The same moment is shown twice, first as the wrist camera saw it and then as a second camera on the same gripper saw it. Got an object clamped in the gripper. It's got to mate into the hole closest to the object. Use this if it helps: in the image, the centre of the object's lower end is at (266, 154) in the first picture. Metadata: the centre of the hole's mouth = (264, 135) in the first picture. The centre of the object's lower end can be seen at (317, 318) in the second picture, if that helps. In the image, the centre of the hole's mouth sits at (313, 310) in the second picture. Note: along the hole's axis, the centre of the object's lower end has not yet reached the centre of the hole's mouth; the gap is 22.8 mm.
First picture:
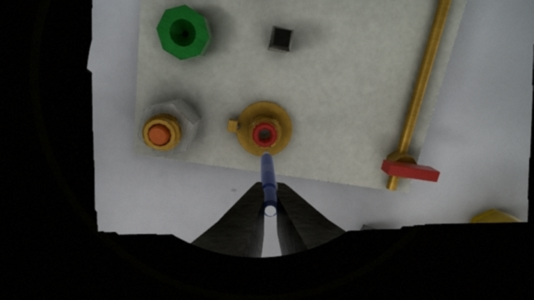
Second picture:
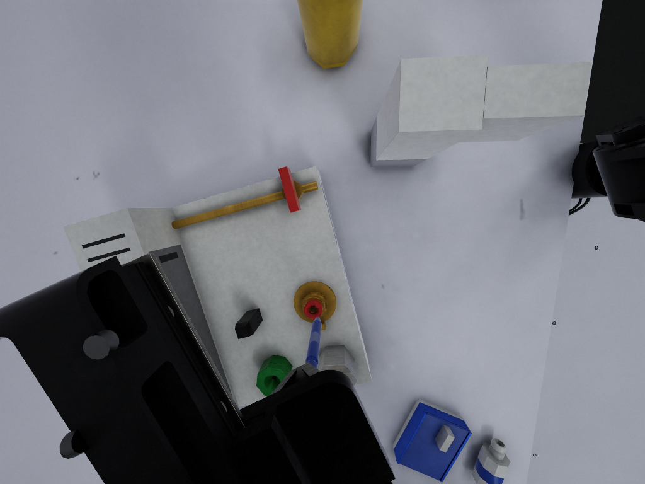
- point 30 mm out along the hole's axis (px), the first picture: (266, 146)
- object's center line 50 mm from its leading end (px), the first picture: (268, 184)
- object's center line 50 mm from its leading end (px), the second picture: (312, 353)
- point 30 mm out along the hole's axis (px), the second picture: (309, 326)
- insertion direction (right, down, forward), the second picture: [0.07, -0.14, 0.99]
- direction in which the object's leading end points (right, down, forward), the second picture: [0.04, -0.14, 0.99]
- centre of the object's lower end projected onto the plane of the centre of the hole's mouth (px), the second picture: (319, 307)
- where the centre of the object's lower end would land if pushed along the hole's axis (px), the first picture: (265, 145)

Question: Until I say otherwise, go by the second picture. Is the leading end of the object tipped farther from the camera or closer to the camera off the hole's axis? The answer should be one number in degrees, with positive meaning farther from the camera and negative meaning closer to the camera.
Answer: 0.4

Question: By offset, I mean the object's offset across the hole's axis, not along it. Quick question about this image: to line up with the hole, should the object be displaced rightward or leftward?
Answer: It should be displaced leftward.

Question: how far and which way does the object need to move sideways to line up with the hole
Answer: 5.6 mm left

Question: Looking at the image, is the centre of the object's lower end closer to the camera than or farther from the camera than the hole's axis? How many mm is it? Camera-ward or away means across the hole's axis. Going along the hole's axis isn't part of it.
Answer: closer, 4.6 mm

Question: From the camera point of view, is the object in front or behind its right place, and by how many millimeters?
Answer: In front, 4.6 mm
